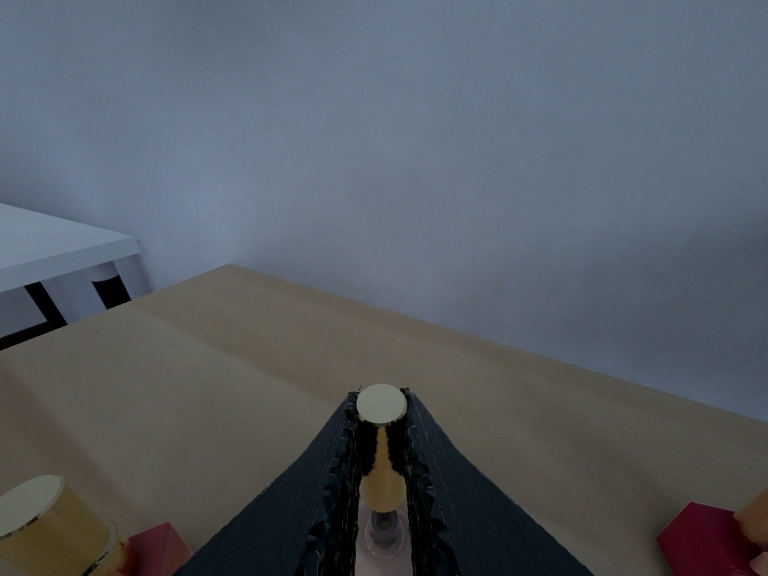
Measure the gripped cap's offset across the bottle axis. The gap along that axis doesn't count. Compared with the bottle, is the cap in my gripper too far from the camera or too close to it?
It's too far from the camera.
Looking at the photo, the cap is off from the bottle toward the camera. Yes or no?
No
